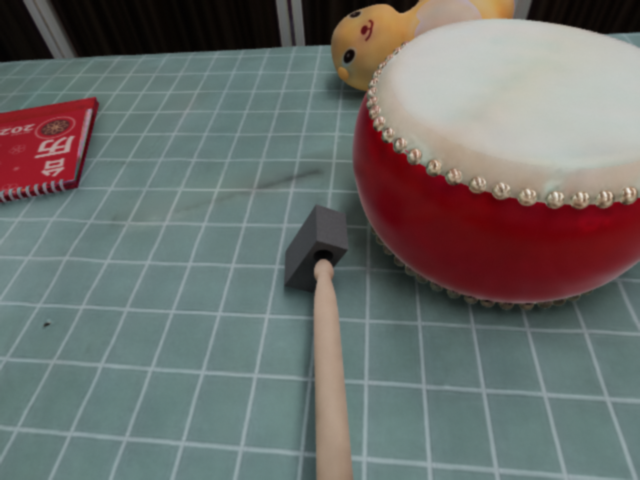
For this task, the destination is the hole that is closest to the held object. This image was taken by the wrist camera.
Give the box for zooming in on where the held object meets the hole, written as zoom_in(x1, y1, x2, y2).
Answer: zoom_in(270, 220, 370, 320)
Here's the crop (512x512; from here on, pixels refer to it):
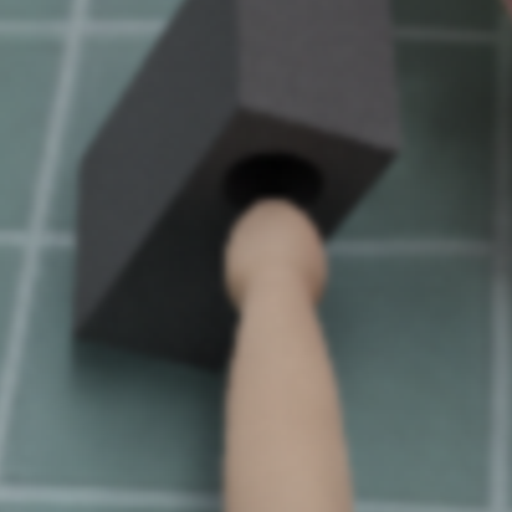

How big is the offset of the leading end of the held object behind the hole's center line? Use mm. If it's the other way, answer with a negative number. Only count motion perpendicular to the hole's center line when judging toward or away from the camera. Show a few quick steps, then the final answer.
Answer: Leading end at x=272, y=217, hole at x=272, y=184
Gap along the axis ≈ 2.2 mm
Pushed straight in, it lands at x=272, y=205
Its miss has a component of 21.0 px away from the viewer
Scale that way ≈ 4.28 px/mm
Offset = 21.0 / 4.28 = 4.9 mm
So: 4.9

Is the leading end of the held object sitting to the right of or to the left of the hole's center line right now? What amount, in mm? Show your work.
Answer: Leading end at x=272, y=217, hole at x=272, y=184
Gap along the axis ≈ 2.2 mm
Pushed straight in, it lands at x=272, y=205
Its miss has a component of 0.8 px to the left
Scale that way ≈ 6.94 px/mm
Offset = 0.8 / 6.94 = 0.1 mm
So: Left, 0.1 mm

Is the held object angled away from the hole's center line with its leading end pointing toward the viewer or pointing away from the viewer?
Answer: Away

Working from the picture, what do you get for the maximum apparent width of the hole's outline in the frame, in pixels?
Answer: 103 px

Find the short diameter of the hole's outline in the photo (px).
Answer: 64 px

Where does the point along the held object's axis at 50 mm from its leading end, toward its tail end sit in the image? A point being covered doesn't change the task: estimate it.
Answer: x=285, y=457

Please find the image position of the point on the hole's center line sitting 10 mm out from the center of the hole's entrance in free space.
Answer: x=274, y=240

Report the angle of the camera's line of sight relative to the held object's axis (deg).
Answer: 37°

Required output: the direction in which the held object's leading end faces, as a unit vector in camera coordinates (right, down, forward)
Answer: [-0.03, -0.55, 0.83]
